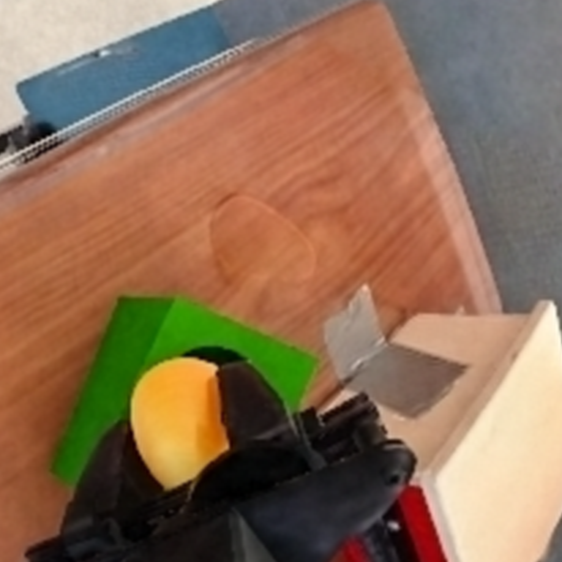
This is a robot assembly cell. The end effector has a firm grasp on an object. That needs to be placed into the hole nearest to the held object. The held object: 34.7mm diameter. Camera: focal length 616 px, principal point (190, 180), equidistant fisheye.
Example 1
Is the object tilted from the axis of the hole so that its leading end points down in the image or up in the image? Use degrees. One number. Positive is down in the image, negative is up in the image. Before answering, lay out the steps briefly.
Leading end at (185, 406)
30 mm back along its center line: (185, 451)
If it were straight, that would be at (188, 417)
The difference has a component of 34.5 px down in the image
At about 3.51 px/mm, that's 34.5 / 3.51 = 9.8 mm
Its rear end leans asin(9.8 / 30) = 19° that way, so its leading end points up in the image
Answer: -19

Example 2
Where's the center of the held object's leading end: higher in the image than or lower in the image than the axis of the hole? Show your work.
Leading end at (185, 406), hole at (212, 398)
Gap along the axis ≈ 11.1 mm
Pushed straight in, it lands at (184, 403)
Its miss has a component of 5.3 px down in the image
Scale that way ≈ 2.88 px/mm
Offset = 5.3 / 2.88 = 1.8 mm
Answer: Lower

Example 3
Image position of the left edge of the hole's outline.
(158, 398)

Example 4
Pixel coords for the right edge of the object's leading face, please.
(239, 406)

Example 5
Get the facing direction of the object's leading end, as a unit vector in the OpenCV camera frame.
[0.00, -0.06, 1.00]

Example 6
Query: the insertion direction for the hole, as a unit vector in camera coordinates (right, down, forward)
[-0.03, 0.27, 0.96]
